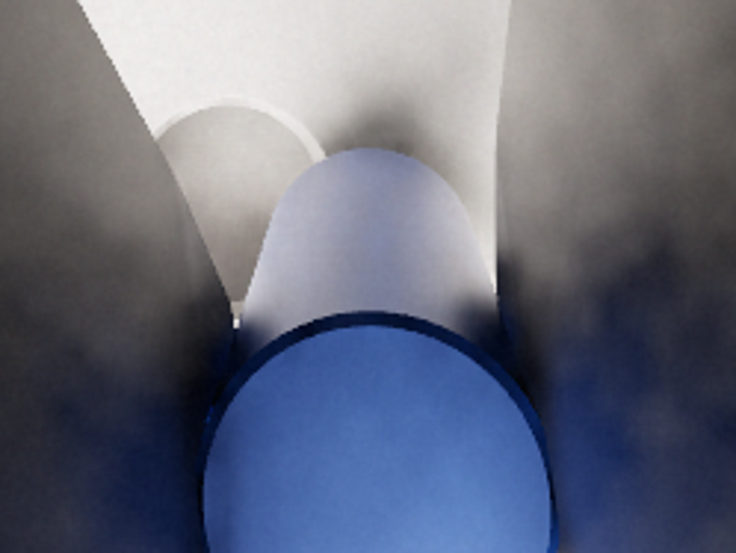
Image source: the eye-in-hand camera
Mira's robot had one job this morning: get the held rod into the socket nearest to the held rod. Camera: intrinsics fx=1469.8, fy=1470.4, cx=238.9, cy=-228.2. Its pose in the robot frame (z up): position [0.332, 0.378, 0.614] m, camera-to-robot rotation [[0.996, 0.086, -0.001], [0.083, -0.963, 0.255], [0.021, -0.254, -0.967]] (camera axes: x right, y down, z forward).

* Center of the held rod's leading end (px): (370, 254)
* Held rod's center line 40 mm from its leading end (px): (373, 430)
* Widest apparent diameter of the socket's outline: 220 px
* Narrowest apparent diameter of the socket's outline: 209 px
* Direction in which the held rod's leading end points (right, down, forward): [0.08, 0.10, 0.99]
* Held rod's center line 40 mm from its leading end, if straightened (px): (455, 303)
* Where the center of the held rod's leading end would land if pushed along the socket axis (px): (365, 251)
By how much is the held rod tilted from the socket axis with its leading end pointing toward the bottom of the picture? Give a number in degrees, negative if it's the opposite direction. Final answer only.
-9
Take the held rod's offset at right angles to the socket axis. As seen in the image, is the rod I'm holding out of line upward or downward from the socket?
downward
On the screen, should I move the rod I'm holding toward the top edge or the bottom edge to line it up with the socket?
top
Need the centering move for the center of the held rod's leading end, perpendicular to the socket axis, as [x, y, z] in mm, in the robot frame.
[-11.0, 2.5, 0.0]
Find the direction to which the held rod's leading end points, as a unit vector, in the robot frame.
[0.09, 0.16, -0.98]
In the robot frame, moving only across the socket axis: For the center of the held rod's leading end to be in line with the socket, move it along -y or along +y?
+y
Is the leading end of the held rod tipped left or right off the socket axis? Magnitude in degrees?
Right, 6 deg
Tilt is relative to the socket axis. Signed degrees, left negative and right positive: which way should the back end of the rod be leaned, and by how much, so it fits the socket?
+6°
